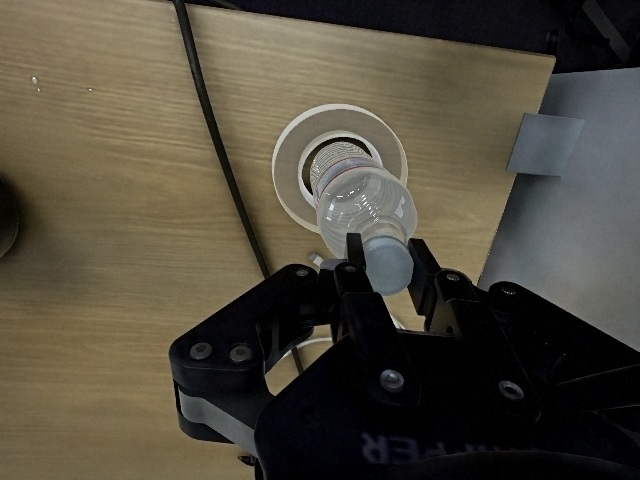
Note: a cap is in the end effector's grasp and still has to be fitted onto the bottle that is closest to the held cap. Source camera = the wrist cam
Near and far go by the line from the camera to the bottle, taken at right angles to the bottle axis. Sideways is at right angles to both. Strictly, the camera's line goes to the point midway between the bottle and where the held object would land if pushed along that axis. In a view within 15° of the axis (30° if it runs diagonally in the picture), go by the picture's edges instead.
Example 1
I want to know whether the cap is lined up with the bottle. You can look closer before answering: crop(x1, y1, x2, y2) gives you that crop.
crop(320, 210, 430, 320)
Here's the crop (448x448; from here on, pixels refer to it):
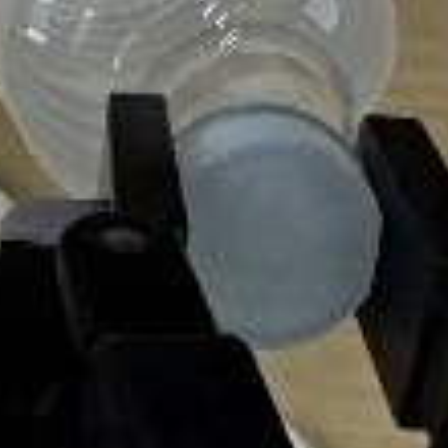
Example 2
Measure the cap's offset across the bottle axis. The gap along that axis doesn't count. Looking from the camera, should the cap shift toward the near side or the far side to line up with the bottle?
Near side
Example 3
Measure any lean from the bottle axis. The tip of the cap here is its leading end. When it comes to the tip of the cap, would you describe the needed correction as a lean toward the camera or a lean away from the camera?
Toward
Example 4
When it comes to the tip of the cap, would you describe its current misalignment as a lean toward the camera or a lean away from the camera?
Away
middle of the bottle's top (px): [262, 165]
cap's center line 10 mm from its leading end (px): [266, 242]
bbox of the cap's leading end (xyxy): [136, 102, 370, 322]
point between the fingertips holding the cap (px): [249, 174]
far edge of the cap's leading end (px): [304, 309]
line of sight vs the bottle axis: 30 degrees
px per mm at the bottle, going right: 8.0
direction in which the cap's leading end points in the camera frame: [0.03, -0.26, 0.97]
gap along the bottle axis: 5.5 mm
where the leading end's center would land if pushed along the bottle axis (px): [243, 194]
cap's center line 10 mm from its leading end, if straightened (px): [273, 254]
